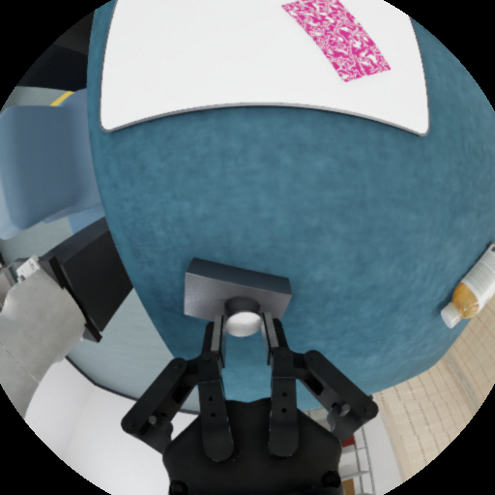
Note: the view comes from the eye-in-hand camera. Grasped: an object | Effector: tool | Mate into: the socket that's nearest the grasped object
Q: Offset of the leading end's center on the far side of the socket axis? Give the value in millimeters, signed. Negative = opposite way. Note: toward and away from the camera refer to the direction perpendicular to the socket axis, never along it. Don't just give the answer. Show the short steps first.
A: Leading end at [242, 318], socket at [241, 309]
Gap along the axis ≈ 15.4 mm
Pushed straight in, it lands at [243, 305]
Its miss has a component of 4.5 px to the near side
Scale that way ≈ 0.81 px/mm
Offset = 4.5 / 0.81 = 5.6 mm
So: -5.6

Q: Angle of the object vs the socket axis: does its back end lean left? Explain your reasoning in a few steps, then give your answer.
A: Leading end at [242, 318]
10 mm back along its center line: [244, 327]
If it were straight, that would be at [241, 328]
The difference has a component of 2.5 px right
At about 1.32 px/mm, that's 2.5 / 1.32 = 1.9 mm
Its back end leans asin(1.9 / 10) = 11° that way, so its leading end points left
So: no
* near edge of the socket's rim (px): [243, 295]
